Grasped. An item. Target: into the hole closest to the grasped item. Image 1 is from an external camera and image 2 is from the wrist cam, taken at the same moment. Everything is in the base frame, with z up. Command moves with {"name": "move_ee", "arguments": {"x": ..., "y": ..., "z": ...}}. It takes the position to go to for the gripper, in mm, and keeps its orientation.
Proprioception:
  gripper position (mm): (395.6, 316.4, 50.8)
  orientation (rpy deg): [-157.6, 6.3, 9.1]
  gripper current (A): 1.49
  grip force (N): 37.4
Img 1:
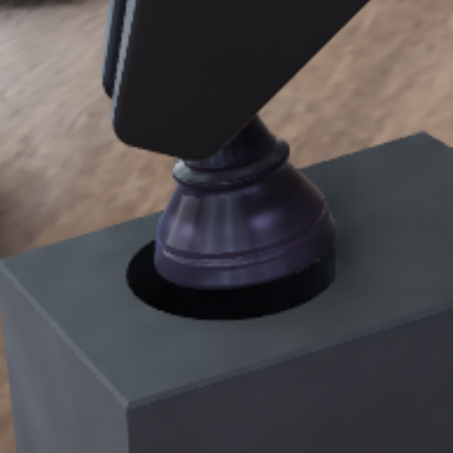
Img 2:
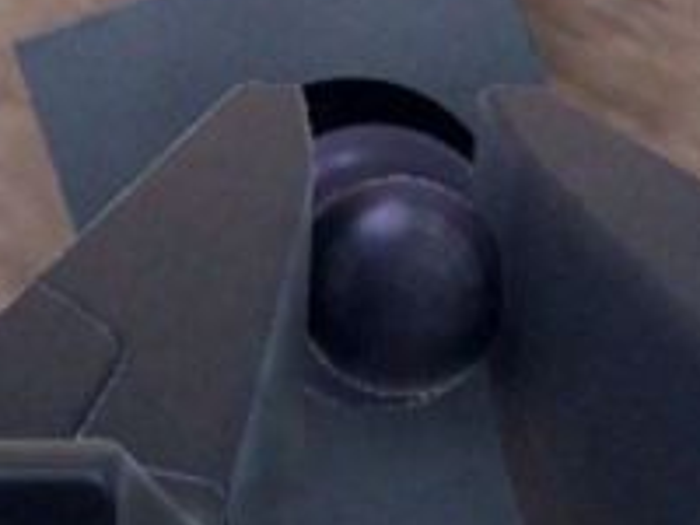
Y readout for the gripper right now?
316.4
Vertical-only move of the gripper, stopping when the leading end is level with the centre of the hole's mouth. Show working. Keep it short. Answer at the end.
Now at (395.6, 316.4, 50.8)
Move by (0.0, 0.0, -1.3)
x: 395.6 + 0.0 = 395.6
y: 316.4 + 0.0 = 316.4
z: 50.8 - 1.3 = 49.5
Answer: {"name": "move_ee", "arguments": {"x": 395.6, "y": 316.4, "z": 49.5}}
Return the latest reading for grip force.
37.4 N
